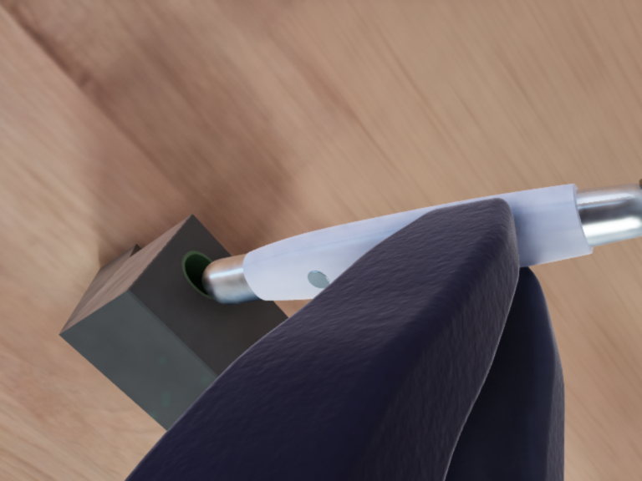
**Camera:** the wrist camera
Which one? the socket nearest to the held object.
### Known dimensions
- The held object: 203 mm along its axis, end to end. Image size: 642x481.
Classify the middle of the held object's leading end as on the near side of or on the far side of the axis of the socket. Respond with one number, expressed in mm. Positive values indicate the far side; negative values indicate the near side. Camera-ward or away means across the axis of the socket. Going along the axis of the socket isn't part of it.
-9
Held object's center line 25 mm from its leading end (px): (283, 270)
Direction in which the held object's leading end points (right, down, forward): [-0.82, 0.18, 0.54]
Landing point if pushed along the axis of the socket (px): (190, 295)
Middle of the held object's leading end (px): (208, 285)
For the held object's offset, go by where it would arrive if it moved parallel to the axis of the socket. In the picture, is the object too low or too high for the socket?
It's too low in the picture.
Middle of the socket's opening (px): (204, 275)
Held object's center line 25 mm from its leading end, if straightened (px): (275, 246)
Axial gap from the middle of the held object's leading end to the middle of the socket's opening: 8 mm
